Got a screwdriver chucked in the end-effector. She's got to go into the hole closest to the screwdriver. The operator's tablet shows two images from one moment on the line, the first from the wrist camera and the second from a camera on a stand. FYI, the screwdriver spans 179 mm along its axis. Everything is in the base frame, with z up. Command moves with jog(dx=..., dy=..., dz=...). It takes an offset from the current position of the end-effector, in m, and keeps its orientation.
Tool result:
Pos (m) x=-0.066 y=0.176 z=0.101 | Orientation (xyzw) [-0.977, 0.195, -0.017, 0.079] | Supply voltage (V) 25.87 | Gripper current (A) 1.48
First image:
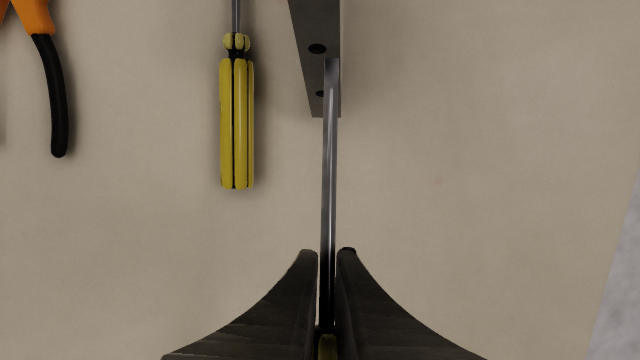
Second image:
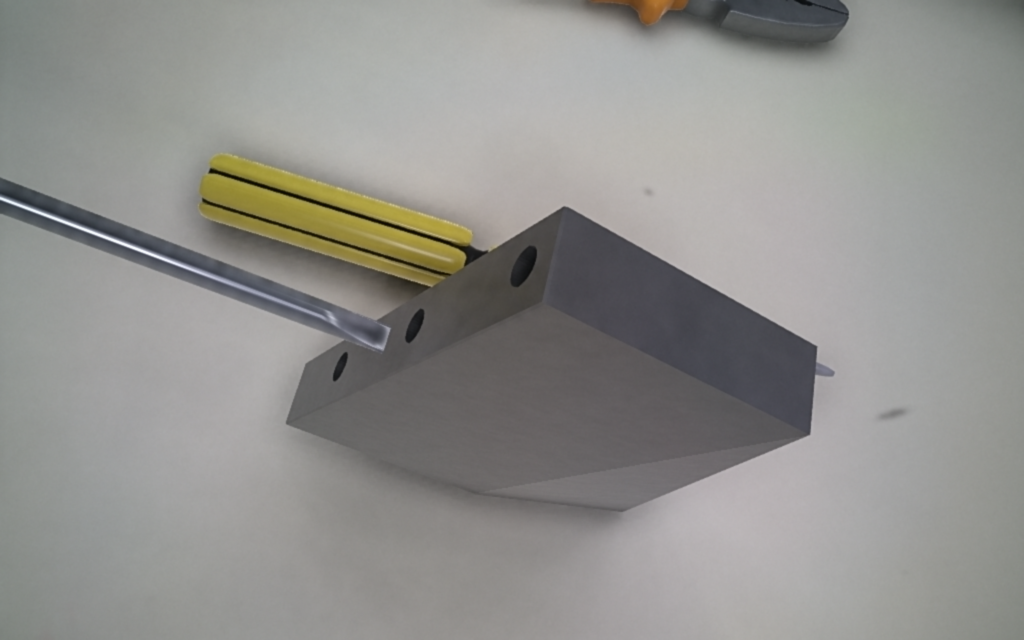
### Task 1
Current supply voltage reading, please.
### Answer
25.87 V
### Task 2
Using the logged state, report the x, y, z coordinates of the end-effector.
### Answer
x=-0.066 y=0.176 z=0.101
